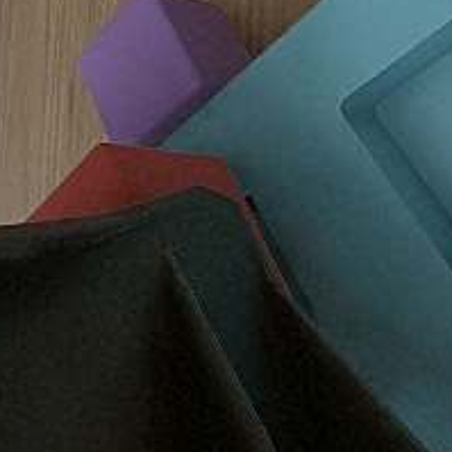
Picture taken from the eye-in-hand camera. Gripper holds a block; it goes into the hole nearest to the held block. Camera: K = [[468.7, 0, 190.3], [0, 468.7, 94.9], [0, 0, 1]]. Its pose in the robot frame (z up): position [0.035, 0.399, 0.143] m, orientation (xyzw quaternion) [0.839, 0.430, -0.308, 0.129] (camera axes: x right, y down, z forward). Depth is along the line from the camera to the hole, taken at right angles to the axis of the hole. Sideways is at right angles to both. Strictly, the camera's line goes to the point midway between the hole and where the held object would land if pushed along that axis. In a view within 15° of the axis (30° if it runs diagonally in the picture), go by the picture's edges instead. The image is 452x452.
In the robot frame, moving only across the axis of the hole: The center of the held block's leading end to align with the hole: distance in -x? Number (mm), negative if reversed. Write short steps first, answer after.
Move down in the image ≈ 6.6 mm, along [0.99, -0.11, 0.00]
Move away from the camera ≈ 1.8 mm, along [-0.11, -0.99, 0.00]
x: 6.6 × 0.99 + 1.8 × -0.11 = 6.3 mm
Answer: -6.3

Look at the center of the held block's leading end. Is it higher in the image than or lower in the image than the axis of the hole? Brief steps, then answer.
Leading end at [205, 263], hole at [224, 284]
Gap along the axis ≈ 6.4 mm
Pushed straight in, it lands at [219, 258]
Its miss has a component of 26.3 px up in the image
Scale that way ≈ 3.96 px/mm
Offset = 26.3 / 3.96 = 6.6 mm
Answer: Higher

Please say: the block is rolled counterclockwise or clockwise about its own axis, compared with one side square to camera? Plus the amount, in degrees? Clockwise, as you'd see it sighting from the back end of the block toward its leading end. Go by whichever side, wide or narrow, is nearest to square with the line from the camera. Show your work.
Across its leading end, its midline runs from [177, 195] to [238, 345]
Square to the camera, that would run from [195, 185] to [215, 351]
So it's rolled about 21° counterclockwise
Answer: Counterclockwise, 21 degrees

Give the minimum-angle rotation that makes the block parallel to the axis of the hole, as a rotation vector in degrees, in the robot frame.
[1, 8, 0]

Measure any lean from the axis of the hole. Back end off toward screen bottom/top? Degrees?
Toward screen top, 8°

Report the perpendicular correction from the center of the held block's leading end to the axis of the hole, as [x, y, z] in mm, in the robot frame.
[6.4, -2.5, 0.0]

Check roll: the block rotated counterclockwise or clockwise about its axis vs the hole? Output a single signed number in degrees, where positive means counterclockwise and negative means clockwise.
2

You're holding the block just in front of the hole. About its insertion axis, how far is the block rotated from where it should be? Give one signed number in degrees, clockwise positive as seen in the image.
-2°
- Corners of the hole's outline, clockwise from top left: [145, 246], [240, 176], [329, 336], [208, 391]
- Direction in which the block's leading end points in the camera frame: [0.68, 0.17, 0.72]
